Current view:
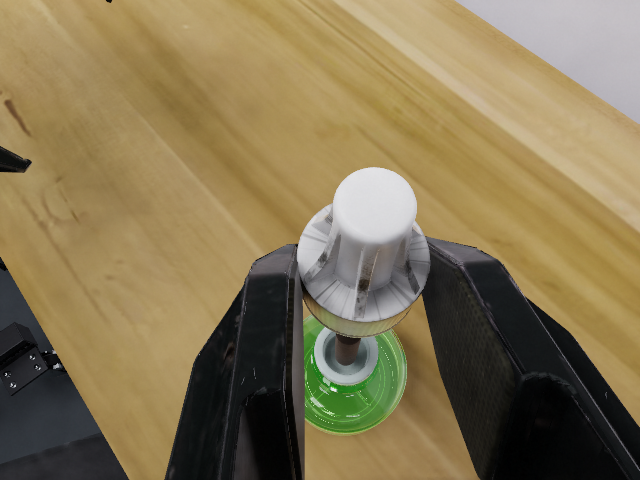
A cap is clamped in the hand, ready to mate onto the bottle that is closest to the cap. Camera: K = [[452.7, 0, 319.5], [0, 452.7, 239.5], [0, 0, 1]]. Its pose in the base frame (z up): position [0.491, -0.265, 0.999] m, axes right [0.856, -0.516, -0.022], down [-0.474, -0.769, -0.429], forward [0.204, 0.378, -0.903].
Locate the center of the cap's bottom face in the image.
[358, 278]
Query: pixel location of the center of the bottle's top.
[349, 331]
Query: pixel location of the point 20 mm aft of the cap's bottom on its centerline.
[364, 250]
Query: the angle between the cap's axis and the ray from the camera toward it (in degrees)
17
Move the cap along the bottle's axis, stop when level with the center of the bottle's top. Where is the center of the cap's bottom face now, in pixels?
[355, 297]
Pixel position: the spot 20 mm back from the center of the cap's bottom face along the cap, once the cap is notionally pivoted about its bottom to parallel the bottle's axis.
[363, 244]
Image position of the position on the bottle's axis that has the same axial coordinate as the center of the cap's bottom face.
[351, 316]
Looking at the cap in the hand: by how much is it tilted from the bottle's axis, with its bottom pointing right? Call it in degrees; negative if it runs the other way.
-1
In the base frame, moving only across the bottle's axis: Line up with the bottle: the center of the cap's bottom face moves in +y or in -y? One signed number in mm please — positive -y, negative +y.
+7
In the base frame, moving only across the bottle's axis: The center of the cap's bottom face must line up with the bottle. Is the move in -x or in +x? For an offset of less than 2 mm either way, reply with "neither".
-x
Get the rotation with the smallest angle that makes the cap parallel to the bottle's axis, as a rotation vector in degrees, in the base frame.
[-4, 2, 0]
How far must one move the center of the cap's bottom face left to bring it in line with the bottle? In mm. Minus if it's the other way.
0
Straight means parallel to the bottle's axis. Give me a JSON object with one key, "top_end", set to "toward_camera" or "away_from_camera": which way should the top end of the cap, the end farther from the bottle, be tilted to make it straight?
{"top_end": "away_from_camera"}
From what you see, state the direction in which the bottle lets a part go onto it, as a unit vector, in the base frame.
[0.00, 0.00, -1.00]
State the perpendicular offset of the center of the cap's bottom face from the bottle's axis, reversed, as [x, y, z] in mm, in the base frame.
[-6.5, -7.0, 0.0]
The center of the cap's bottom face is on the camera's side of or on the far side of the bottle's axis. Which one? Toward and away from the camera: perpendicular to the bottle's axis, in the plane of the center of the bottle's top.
far side
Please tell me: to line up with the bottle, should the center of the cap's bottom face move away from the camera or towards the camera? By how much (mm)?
9 mm towards
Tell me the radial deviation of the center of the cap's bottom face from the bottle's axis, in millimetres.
10
